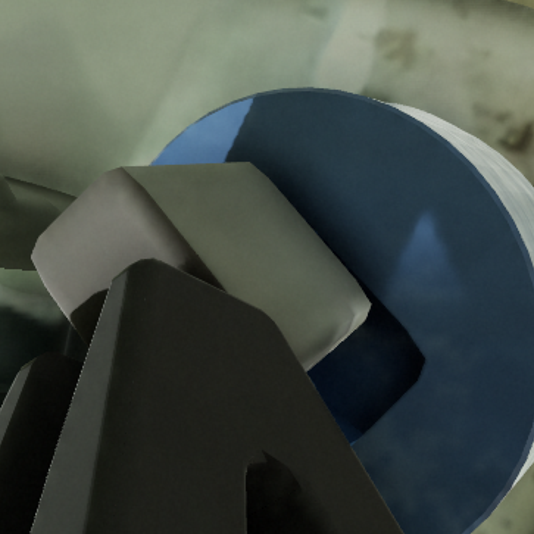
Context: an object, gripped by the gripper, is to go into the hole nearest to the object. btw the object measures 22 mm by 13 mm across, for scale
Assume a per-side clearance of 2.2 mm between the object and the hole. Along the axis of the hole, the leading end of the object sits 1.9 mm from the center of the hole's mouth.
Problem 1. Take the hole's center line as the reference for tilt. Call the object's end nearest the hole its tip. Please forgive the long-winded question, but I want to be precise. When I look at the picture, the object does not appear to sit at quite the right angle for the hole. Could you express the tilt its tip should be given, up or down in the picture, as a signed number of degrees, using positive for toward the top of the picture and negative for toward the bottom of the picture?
-4°

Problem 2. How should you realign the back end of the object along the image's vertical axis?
Tilt it up

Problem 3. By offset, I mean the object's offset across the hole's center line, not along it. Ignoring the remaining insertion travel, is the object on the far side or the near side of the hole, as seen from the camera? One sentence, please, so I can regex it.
It is on the far side.

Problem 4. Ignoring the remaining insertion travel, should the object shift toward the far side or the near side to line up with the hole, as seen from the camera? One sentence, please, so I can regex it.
It should shift toward the near side.
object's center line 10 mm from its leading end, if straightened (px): x=238, y=268

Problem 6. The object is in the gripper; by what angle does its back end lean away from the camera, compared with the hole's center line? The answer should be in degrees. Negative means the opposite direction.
-4

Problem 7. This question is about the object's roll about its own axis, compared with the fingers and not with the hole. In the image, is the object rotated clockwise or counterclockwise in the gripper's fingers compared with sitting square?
counterclockwise
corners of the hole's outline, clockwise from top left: x=270, y=181, x=436, y=362, x=327, y=470, x=177, y=282
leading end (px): x=274, y=264

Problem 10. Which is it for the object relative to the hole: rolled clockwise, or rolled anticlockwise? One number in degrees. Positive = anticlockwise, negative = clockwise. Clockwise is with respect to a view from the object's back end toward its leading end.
-3

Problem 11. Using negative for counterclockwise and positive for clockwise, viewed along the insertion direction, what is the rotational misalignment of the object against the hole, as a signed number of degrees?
+3°
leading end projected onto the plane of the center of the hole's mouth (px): x=280, y=263
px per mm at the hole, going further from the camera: 8.2
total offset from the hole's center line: 6.5 mm
